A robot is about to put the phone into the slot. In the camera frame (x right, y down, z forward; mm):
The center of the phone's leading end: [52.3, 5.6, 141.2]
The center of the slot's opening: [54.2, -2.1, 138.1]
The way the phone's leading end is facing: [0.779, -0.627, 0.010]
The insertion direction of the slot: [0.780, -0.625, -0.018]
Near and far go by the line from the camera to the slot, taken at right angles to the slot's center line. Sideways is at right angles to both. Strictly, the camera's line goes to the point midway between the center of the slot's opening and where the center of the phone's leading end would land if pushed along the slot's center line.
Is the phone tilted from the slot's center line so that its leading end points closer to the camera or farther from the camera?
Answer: farther
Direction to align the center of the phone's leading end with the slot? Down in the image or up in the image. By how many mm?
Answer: 4.0 mm up
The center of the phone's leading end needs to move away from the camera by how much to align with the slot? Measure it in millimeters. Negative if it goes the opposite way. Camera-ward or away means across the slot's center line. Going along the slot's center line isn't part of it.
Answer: -4.1
